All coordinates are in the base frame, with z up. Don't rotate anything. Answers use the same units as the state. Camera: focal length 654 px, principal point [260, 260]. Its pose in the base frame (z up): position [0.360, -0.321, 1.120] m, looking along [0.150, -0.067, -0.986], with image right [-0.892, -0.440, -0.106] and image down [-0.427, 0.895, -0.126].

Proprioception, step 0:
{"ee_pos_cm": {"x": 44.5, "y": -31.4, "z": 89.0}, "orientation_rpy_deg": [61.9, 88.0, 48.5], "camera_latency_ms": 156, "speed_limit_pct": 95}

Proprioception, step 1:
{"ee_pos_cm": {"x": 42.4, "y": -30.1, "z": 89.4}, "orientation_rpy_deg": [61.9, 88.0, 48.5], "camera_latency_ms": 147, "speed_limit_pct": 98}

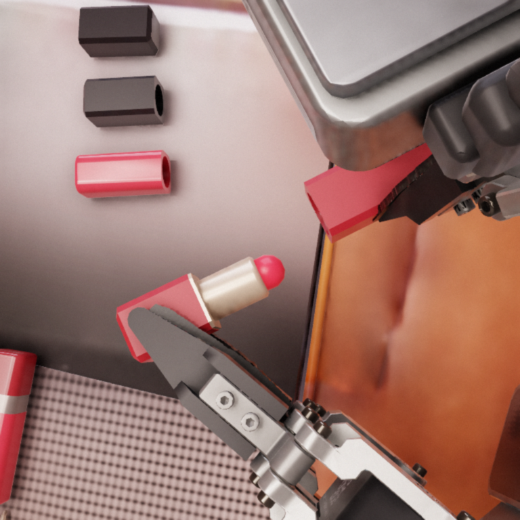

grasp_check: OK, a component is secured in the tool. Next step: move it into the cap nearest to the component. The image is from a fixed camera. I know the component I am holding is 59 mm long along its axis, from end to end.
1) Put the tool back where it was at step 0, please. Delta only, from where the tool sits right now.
{"x": 2.1, "y": -1.3, "z": -0.4}
